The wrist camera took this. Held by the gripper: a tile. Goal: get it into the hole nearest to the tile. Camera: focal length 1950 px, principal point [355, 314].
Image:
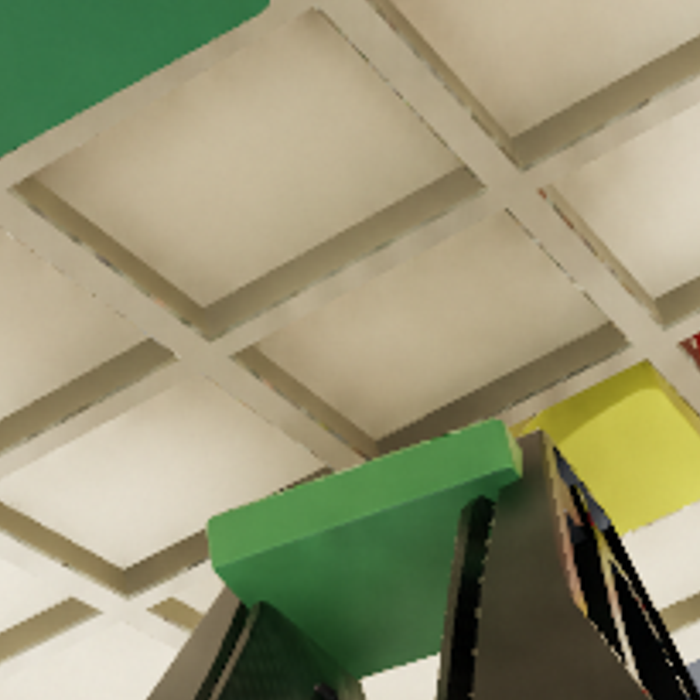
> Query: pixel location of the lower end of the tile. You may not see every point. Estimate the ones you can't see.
[401, 536]

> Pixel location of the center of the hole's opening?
[439, 350]

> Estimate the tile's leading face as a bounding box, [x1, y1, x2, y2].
[201, 412, 584, 643]

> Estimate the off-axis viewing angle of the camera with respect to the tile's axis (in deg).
59°

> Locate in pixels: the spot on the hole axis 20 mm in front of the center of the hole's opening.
[498, 548]

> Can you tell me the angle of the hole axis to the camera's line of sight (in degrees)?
56°

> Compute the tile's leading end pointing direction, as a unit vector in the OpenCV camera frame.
[-0.16, -0.78, 0.61]

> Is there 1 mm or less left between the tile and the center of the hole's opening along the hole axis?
no

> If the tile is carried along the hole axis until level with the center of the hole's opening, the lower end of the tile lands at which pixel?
[360, 383]

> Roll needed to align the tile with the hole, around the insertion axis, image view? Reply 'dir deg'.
ccw 10

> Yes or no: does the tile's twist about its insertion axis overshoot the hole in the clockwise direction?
Yes

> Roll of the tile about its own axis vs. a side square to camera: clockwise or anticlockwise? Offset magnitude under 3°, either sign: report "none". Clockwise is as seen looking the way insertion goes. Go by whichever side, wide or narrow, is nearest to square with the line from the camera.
anticlockwise

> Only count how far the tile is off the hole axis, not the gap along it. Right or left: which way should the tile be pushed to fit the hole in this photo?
It should be pushed to the right.

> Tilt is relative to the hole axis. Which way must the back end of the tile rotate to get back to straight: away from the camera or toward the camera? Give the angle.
Away from the camera, 2°

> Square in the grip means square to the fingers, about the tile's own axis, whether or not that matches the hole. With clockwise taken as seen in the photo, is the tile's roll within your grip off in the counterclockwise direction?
No

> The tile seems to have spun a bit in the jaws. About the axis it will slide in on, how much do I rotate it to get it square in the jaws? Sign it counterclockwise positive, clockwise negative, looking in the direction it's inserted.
9°

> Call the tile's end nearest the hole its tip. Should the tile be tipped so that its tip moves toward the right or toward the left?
Its tip should move toward the left.
